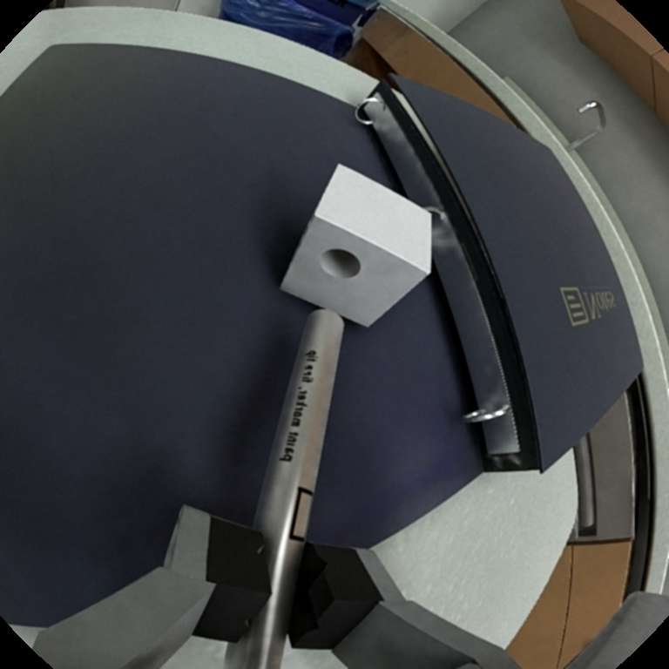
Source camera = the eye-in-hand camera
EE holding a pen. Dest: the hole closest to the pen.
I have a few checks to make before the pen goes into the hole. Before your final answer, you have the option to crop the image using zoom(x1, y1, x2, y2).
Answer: zoom(180, 240, 430, 490)
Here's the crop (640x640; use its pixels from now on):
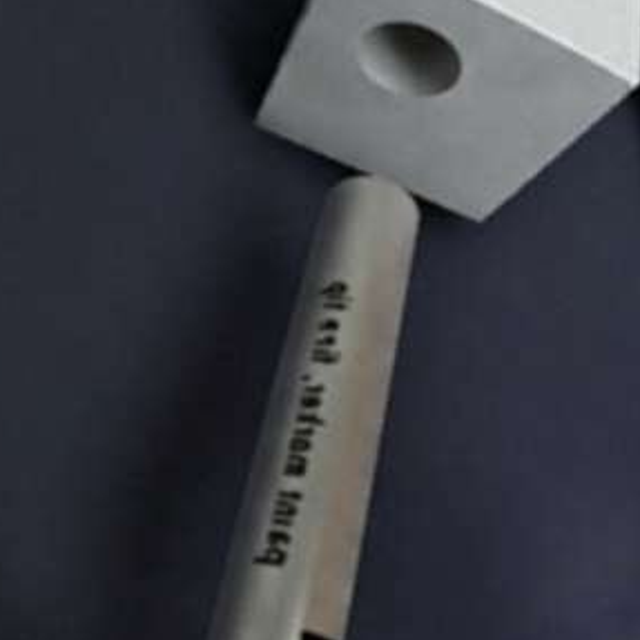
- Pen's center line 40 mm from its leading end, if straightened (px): (275, 553)
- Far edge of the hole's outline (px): (399, 93)
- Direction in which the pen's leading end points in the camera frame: [0.14, -0.73, 0.66]

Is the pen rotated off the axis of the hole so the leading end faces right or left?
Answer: Left

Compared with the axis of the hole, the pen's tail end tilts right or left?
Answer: Right

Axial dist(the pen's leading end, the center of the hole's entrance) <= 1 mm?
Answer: No
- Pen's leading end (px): (372, 205)
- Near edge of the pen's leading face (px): (382, 172)
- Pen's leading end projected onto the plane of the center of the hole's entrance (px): (403, 100)

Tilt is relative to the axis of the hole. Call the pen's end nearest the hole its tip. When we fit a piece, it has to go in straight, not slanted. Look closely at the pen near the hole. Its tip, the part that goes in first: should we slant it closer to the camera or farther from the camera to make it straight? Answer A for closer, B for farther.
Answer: A

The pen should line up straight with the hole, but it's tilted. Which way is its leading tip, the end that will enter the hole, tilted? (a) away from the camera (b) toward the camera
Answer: a
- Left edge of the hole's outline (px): (357, 46)
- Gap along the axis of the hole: 1.62 cm

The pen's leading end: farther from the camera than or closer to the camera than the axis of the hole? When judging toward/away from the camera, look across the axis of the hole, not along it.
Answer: Farther

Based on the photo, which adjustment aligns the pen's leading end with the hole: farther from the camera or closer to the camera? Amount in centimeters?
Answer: Closer, 0.75 cm
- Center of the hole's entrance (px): (409, 61)
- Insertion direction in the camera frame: [0.22, -0.84, 0.49]
